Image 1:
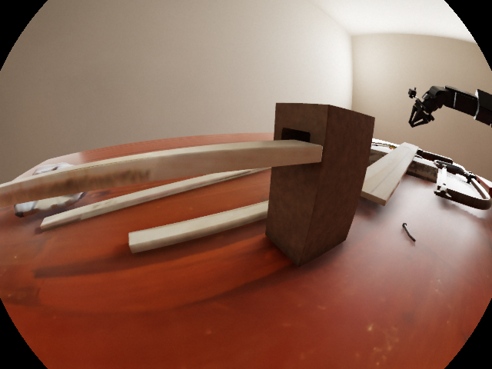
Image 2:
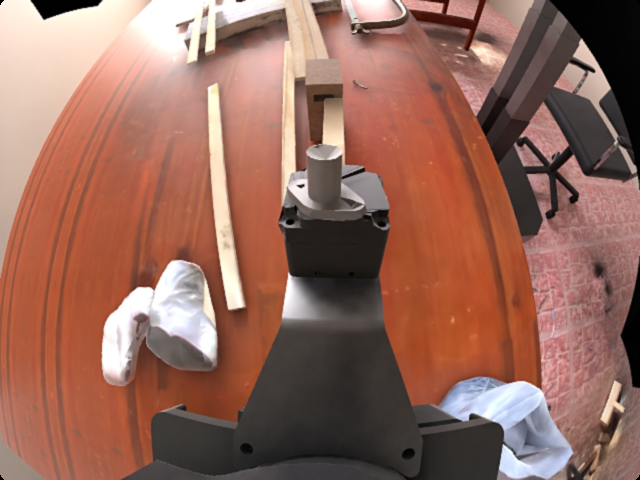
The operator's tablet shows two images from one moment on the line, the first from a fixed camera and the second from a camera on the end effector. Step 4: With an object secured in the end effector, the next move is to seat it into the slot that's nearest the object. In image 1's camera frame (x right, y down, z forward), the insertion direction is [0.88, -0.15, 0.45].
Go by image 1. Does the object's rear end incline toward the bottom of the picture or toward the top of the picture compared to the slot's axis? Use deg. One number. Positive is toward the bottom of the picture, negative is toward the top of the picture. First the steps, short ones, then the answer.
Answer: Leading end at [308, 150]
50 mm back along its center line: [174, 159]
If it were straight, that would be at [175, 162]
The difference has a component of 2.1 px toward the top of the picture
At about 3.54 px/mm, that's 2.1 / 3.54 = 0.6 mm
Its rear end leans asin(0.6 / 50) = 1° that way, so its leading end points toward the bottom of the picture
Answer: -1

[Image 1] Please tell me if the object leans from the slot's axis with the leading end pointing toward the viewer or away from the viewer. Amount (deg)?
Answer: toward, 3°

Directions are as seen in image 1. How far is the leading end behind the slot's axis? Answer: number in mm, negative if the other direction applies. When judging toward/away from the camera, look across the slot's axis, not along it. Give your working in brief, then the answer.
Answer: Image 1: leading end at [308, 150], slot at [294, 139]
Image 2: leading end at [333, 100], slot at [323, 97]
Let g be the gap along the axis, d the offset away from image 1's camera, and s the offset downward in image 1
s ≈ 4.7 mm
In image 1 it looks -5.4 mm out along the axis: 0.73 g + 0.68 d - 0.03 s = -5.4
In image 2 it looks 8.9 mm across the axis (right is positive): -0.98 d + 0.19 s = 8.9
Solving: g = 0.4 mm, d = -8.2 mm
Answer: -8.2
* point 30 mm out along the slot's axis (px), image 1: [229, 141]
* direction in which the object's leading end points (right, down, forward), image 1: [0.91, -0.13, 0.40]
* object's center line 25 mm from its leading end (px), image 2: [333, 118]
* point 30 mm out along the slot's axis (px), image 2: [325, 120]
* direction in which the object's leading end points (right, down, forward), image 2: [0.03, -0.94, 0.34]
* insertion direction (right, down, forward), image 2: [-0.03, -0.94, 0.35]
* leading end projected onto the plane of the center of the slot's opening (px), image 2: [333, 99]
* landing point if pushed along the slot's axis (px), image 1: [308, 150]

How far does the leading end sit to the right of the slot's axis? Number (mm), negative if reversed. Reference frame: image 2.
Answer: 8.8

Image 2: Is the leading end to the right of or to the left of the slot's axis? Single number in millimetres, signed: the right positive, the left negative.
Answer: 8.8
